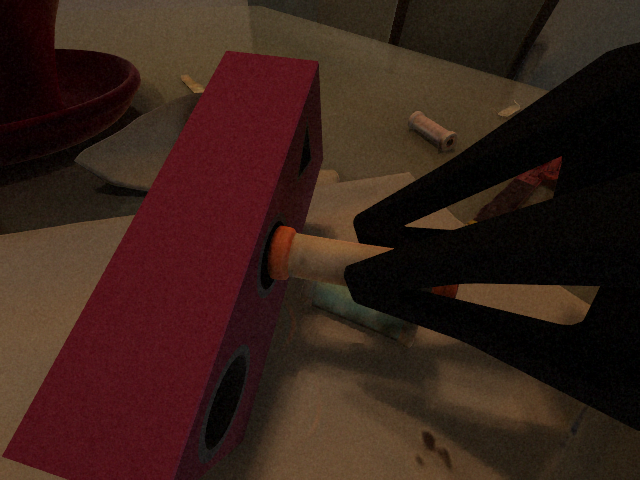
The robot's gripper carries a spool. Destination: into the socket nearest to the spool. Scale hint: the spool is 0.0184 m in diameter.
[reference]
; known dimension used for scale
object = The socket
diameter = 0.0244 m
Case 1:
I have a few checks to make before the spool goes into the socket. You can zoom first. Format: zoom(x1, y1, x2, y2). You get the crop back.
zoom(220, 190, 350, 320)
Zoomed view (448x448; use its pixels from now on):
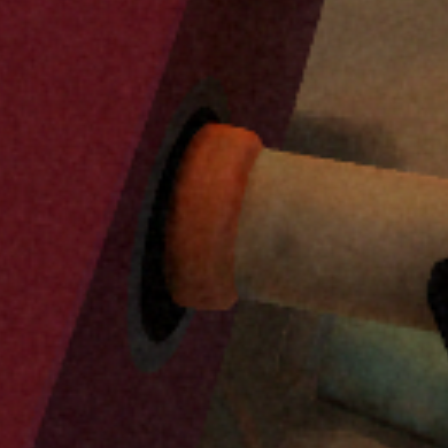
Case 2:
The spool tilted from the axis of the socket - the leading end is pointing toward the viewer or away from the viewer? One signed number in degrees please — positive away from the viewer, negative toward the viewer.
+1
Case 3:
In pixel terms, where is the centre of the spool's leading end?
(189, 212)
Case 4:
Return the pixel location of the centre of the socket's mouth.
(185, 224)
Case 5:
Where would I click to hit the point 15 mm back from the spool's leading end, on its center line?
(335, 236)
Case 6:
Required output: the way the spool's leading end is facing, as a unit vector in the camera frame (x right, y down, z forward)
[-0.98, -0.15, 0.13]
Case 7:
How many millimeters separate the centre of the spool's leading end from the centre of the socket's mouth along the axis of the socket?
0.6 mm
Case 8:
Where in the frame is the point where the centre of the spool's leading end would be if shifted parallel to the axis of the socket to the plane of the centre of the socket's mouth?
(183, 211)
